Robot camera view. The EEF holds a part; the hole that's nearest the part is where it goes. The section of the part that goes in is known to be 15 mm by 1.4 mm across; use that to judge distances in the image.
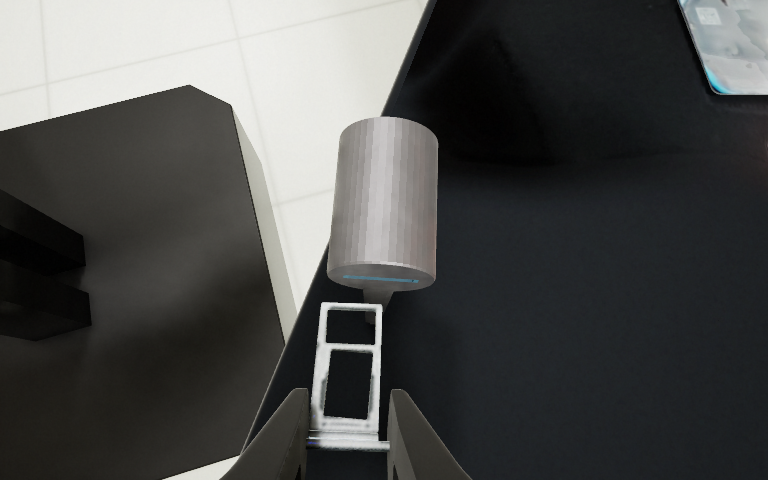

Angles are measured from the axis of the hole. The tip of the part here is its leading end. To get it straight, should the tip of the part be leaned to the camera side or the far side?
Lean it 7.8° to the camera side.

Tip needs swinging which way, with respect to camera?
Toward the camera.

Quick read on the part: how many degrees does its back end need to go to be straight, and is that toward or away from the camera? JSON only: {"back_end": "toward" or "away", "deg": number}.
{"back_end": "away", "deg": 7.8}

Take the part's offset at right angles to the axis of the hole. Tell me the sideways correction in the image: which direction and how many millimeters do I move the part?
Right, 7 mm

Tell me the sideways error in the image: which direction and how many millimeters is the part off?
Left, 7 mm

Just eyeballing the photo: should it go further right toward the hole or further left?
It should go further right.
